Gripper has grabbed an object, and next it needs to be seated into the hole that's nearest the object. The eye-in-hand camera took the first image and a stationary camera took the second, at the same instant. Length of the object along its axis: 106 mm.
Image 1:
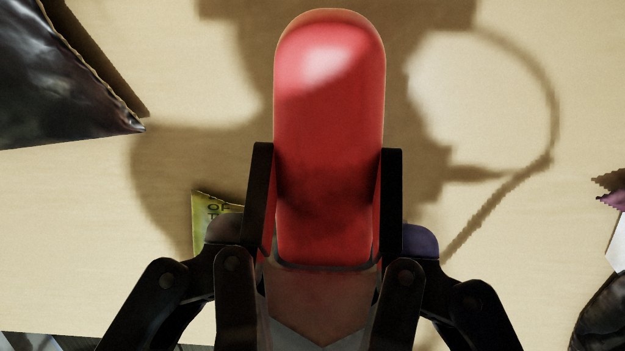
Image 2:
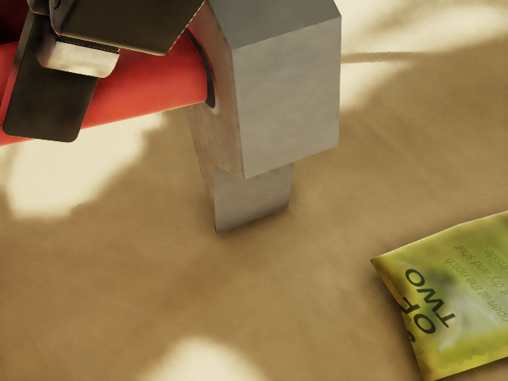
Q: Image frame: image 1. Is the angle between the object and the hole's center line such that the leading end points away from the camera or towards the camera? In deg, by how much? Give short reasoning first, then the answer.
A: If it were straight, the object would be seen about 44° from end-on
It's seen about 38° from end-on
Its rear end leans 44 - 38 = 6° towards the camera, so its leading end points away from the camera
=> away, 6°
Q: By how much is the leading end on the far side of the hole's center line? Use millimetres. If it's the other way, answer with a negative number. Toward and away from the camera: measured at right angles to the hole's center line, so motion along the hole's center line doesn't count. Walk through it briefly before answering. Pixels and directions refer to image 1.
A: Image 1: leading end at (324, 249), hole at (325, 250)
Image 2: leading end at (184, 54), hole at (187, 54)
Let g be the gap along the axis, d the offset away from image 1's camera, and s the offset to the right in image 1
s ≈ -0.5 mm
In image 1 it looks 0.5 mm out along the axis: 0.69 g + 0.72 d = 0.5
In image 2 it looks 0.9 mm out along the axis: 0.97 g + 0.13 d + 0.19 s = 0.9
Solving: g = 1.1 mm, d = -0.3 mm
=> -0.3
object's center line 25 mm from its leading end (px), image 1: (325, 211)
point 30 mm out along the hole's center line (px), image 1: (327, 200)
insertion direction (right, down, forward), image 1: [-0.01, 0.82, 0.58]
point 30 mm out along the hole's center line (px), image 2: (101, 80)
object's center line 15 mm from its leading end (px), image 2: (142, 64)
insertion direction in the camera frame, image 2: [0.91, -0.33, 0.26]
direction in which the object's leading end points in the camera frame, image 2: [0.90, -0.27, 0.33]
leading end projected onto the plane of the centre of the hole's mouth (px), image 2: (188, 53)
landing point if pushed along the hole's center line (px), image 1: (324, 250)
